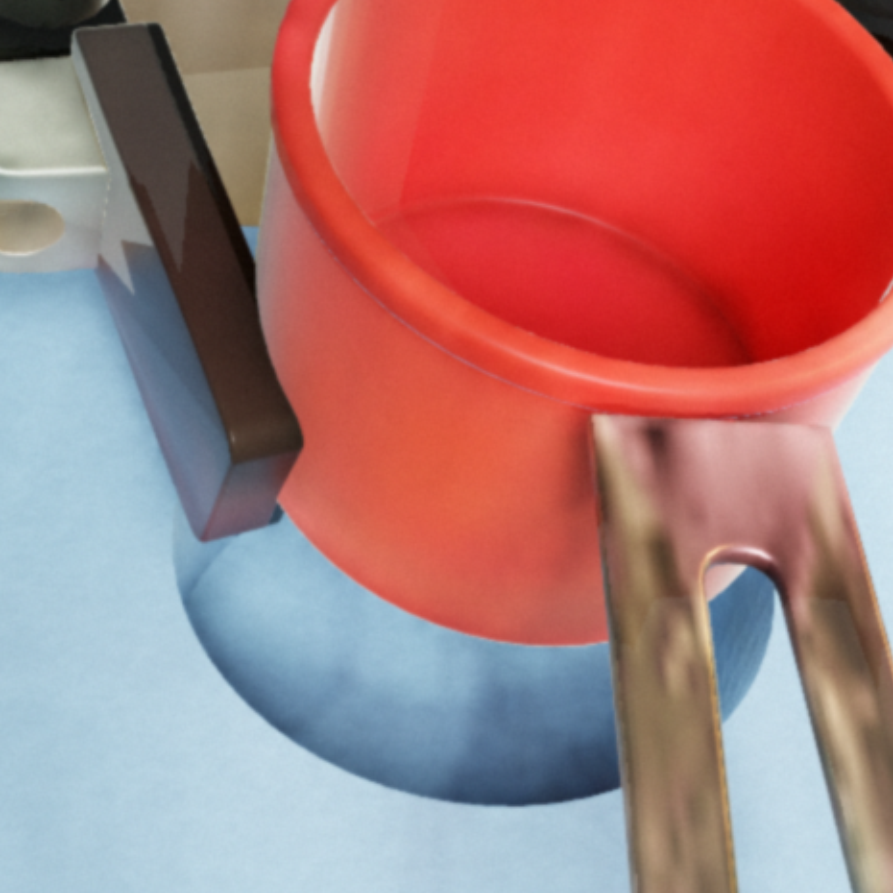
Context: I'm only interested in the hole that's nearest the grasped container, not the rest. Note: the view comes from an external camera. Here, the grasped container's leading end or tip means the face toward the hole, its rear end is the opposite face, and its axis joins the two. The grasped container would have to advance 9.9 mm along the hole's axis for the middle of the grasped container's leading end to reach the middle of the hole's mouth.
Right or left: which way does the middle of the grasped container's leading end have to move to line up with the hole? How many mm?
0.3 mm left
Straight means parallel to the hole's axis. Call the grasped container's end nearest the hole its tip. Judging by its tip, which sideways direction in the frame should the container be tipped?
Right
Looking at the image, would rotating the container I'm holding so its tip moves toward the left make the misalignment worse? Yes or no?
Yes
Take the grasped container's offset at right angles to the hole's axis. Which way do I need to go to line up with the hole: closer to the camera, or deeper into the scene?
Closer to the camera.
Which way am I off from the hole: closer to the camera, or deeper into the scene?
Deeper into the scene.
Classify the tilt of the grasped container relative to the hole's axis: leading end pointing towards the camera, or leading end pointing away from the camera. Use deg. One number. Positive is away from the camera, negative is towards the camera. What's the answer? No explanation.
7
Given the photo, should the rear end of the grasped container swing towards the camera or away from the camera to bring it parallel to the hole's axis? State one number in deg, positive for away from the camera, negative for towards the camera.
7
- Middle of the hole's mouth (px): (486,538)
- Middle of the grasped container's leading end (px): (524,403)
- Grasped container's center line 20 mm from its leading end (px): (577,258)
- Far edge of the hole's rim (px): (536,341)
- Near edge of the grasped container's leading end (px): (462,639)
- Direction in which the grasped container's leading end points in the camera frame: [-0.28, 0.55, 0.78]
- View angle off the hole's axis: 40°
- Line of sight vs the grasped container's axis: 38°
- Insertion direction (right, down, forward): [-0.24, 0.67, 0.71]
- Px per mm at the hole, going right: 11.1
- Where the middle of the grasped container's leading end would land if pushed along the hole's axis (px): (505,476)
